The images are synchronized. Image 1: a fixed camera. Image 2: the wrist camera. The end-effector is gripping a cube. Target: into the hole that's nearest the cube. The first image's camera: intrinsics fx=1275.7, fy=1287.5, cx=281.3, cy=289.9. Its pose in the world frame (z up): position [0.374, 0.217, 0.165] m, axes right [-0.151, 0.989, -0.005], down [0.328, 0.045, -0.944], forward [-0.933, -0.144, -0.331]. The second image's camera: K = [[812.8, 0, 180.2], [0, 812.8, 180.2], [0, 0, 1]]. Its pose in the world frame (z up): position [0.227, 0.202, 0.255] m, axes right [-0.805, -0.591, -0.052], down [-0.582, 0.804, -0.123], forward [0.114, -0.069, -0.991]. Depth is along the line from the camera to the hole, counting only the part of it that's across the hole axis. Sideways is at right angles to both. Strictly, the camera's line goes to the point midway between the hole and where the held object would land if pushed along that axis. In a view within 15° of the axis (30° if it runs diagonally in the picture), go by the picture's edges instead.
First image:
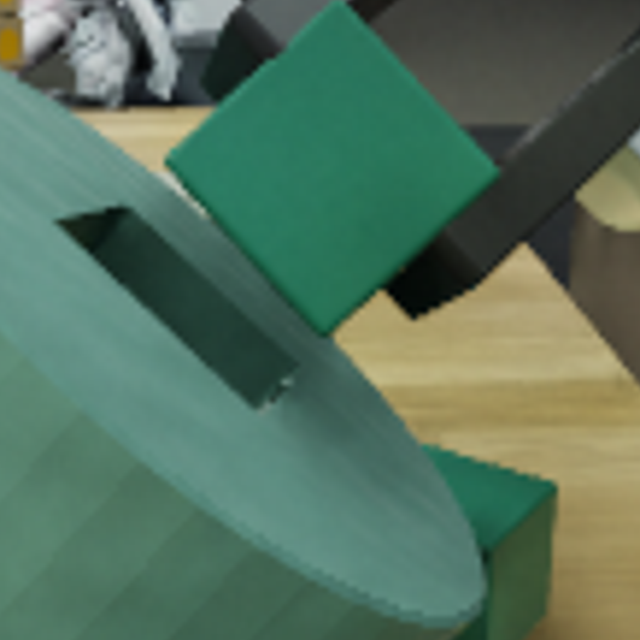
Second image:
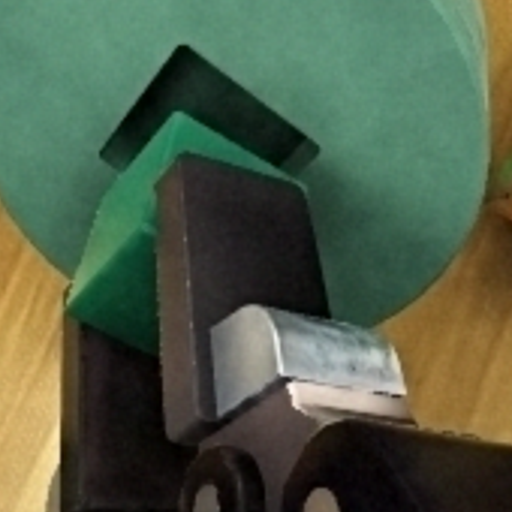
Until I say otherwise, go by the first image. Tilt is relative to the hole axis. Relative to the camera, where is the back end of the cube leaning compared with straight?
Away from the camera

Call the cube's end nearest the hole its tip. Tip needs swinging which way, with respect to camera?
Away from the camera.

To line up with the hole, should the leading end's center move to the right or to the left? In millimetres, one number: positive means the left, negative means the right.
1.6

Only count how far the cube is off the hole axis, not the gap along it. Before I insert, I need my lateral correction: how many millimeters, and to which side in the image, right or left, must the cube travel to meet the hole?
1.6 mm, left
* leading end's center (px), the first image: [245, 256]
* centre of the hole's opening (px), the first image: [188, 300]
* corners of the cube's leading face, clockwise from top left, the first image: [157, 158], [324, 342], [319, 339], [180, 185]
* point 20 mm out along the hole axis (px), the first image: [307, 166]
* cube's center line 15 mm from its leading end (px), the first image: [343, 166]
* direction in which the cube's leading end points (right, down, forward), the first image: [-0.74, 0.67, -0.01]
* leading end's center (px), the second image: [202, 191]
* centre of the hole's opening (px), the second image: [204, 152]
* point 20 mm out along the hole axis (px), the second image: [168, 218]
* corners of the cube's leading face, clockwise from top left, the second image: [177, 105], [311, 185], [223, 263], [101, 196]
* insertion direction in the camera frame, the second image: [0.29, -0.53, 0.80]
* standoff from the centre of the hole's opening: 7.4 mm
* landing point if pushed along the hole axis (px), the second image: [214, 168]
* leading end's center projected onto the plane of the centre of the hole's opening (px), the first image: [202, 304]
